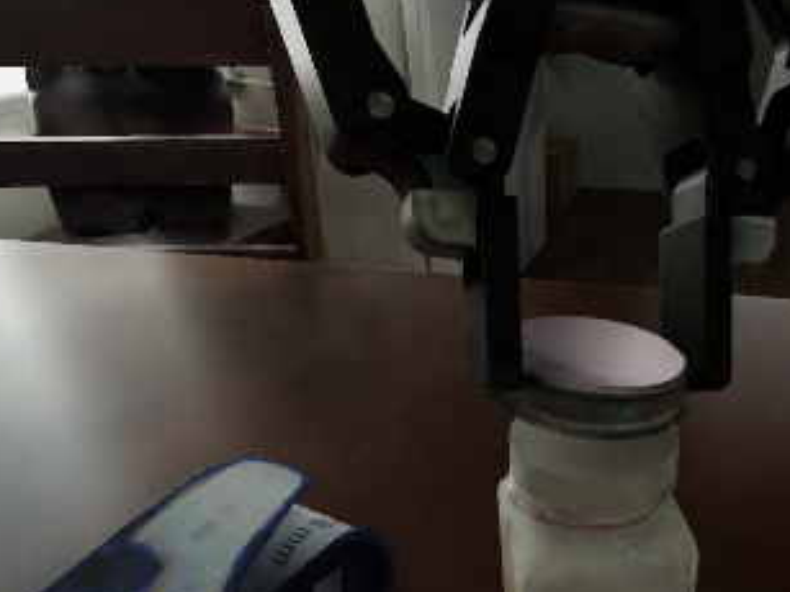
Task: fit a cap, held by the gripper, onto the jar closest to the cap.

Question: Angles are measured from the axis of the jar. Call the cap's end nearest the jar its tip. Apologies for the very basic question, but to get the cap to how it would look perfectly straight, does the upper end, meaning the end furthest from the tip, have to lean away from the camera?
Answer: No
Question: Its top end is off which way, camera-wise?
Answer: Away from the camera.
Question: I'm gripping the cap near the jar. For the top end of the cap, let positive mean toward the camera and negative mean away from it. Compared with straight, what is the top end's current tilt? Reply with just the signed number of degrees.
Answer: -5
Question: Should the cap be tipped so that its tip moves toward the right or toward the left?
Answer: Its tip should move toward the right.
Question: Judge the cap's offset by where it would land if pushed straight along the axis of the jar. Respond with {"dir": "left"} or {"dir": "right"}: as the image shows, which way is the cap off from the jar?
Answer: {"dir": "left"}
